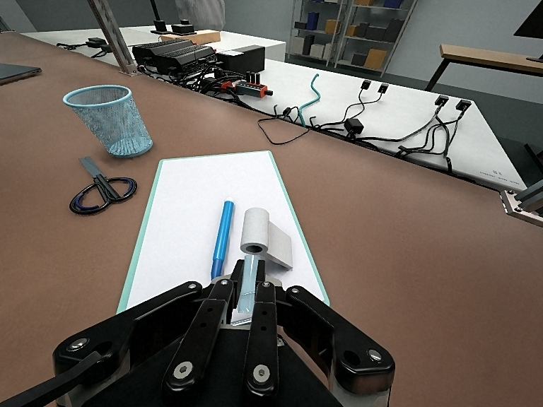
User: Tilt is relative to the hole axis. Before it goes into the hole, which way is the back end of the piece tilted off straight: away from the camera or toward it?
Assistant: The back end is tilted 8° away from the camera.
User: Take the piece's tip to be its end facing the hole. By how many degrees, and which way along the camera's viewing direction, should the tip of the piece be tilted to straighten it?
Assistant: 8° away from the camera
